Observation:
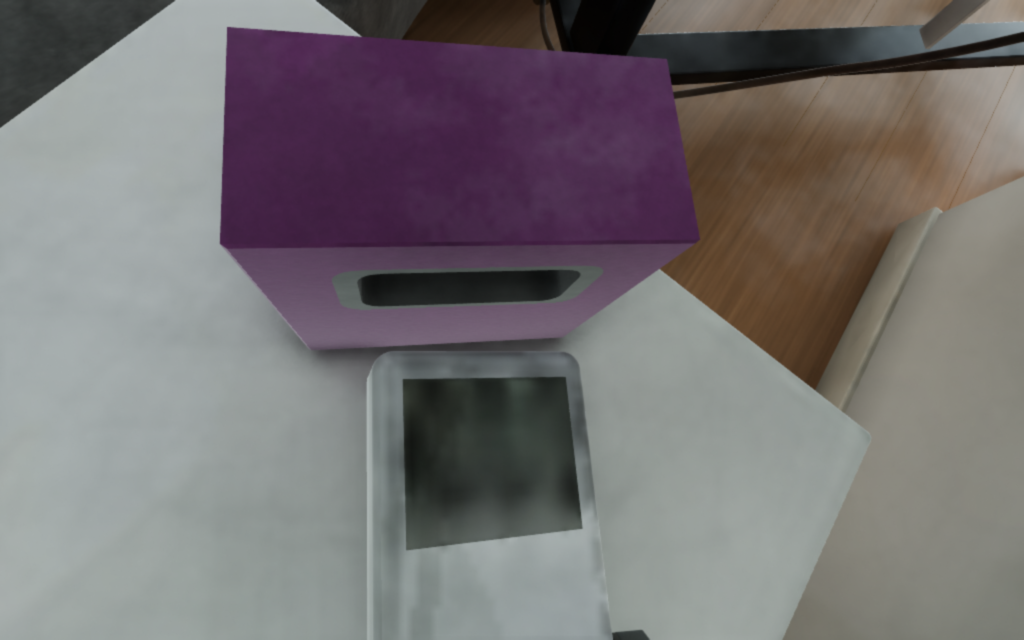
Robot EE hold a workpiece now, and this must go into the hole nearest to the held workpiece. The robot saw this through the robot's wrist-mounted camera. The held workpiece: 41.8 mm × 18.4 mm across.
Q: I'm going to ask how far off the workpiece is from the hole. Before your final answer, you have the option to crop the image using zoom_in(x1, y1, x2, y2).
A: zoom_in(190, 120, 710, 640)
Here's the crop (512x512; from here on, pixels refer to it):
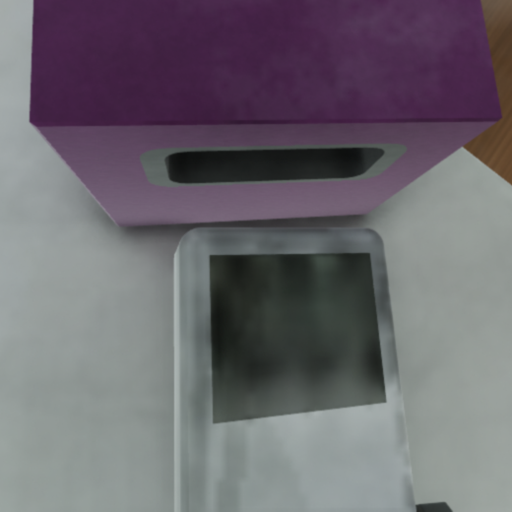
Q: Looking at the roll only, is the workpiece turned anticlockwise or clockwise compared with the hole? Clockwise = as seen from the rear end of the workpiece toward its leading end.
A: Clockwise
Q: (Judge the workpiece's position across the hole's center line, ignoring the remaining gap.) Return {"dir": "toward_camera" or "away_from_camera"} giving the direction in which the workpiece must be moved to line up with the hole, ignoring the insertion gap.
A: {"dir": "away_from_camera"}
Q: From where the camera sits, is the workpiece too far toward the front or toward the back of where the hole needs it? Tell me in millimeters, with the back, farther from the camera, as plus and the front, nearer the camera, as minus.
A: -6.1 mm
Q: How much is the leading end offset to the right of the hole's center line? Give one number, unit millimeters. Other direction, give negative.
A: -0.2
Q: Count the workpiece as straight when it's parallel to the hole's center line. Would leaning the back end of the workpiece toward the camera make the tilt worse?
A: Yes
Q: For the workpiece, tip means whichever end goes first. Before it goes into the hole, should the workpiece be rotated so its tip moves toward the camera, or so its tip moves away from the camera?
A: It should be rotated so its tip moves toward the camera.
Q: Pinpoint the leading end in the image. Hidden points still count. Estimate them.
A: (279,234)
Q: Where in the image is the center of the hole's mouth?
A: (275,166)
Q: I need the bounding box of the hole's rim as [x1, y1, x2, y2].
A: [162, 146, 391, 184]
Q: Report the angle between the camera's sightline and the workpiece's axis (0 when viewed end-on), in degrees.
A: 77
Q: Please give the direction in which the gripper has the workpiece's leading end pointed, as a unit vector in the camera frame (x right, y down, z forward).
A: [-0.08, -0.95, 0.29]
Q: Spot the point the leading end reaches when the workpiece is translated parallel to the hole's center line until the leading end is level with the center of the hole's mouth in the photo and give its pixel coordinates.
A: (273,158)
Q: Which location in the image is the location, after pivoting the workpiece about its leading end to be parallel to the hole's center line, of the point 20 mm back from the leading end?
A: (286,332)
